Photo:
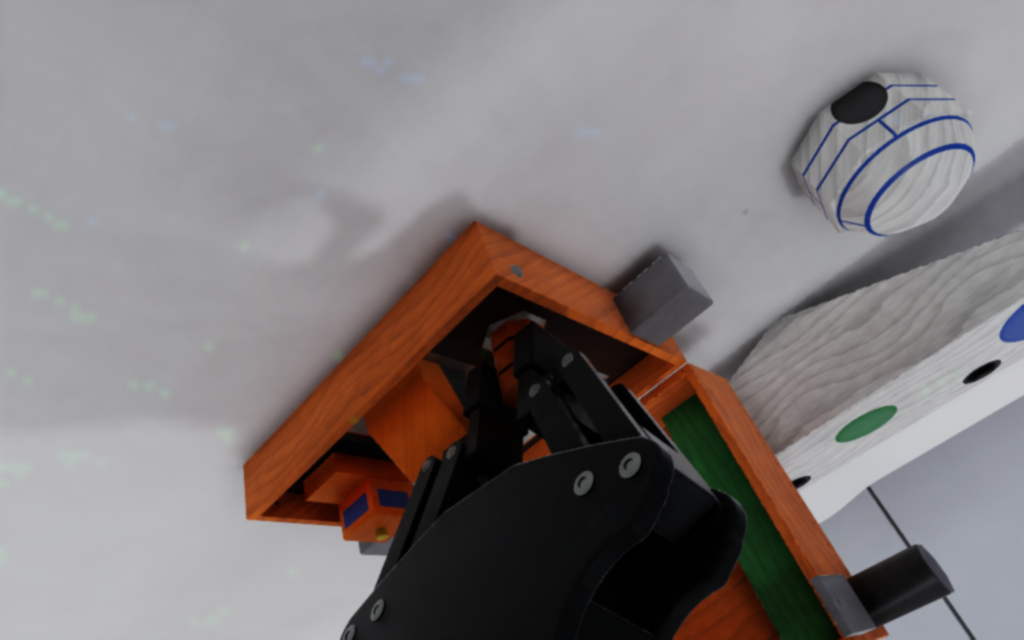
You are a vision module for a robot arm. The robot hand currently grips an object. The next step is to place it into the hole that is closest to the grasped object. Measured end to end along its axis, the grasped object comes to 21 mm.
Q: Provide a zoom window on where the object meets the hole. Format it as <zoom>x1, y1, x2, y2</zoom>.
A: <zoom>470, 250, 580, 360</zoom>
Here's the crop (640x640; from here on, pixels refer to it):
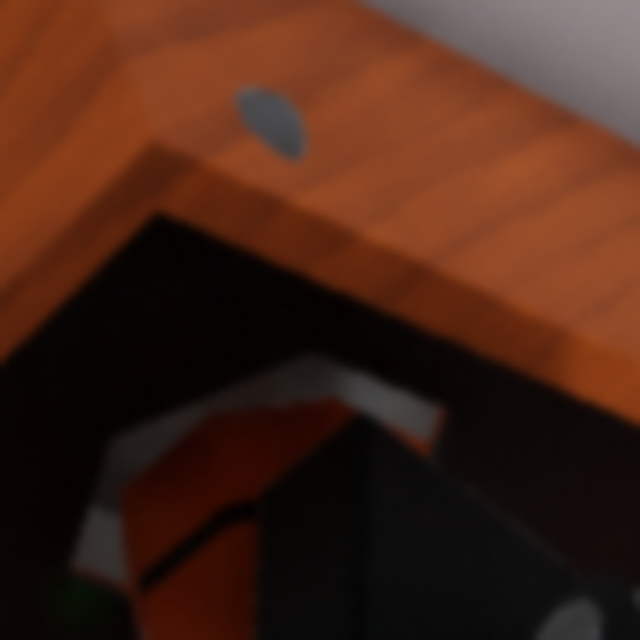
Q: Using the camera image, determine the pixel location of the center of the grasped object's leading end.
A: (271, 497)
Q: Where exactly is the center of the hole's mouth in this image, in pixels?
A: (258, 495)
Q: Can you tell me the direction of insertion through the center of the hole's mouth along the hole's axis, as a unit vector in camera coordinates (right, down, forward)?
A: [-0.30, -0.74, 0.60]
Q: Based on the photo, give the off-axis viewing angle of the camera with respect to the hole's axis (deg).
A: 54.2°
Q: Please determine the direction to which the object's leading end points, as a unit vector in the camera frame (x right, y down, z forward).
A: [-0.18, -0.75, 0.64]
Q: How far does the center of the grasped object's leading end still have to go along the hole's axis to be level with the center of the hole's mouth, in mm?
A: 1.6 mm
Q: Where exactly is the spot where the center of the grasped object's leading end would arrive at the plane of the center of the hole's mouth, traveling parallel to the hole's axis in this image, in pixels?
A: (261, 472)
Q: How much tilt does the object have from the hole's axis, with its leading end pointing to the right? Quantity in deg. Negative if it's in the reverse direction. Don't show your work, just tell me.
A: +6.4
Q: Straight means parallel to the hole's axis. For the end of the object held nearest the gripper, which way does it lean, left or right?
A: left
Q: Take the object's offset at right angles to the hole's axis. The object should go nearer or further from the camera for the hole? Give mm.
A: Further, 1.7 mm.
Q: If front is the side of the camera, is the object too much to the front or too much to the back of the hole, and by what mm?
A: Too much to the front, 1.7 mm.
